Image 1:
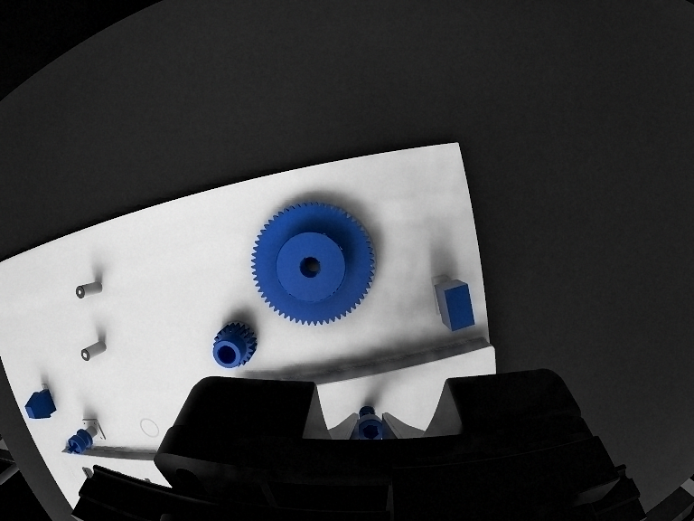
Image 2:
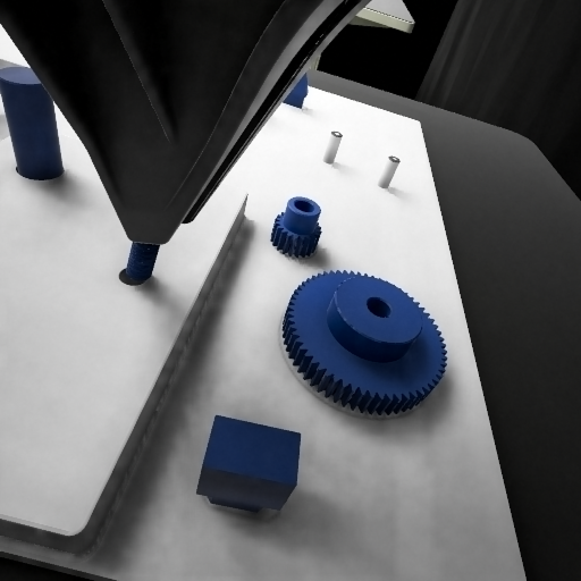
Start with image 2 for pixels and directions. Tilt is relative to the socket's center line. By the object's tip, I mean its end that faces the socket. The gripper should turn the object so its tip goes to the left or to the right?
So the tip goes to the right.

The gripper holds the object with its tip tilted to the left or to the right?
The tip is tilted to the left.

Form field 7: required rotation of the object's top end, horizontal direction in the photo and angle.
Left, 10°

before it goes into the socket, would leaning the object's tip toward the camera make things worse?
no

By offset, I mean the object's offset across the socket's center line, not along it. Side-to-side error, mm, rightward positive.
1.7 mm

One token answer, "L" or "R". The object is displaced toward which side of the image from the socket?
R

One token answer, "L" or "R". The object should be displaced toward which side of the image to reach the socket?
L
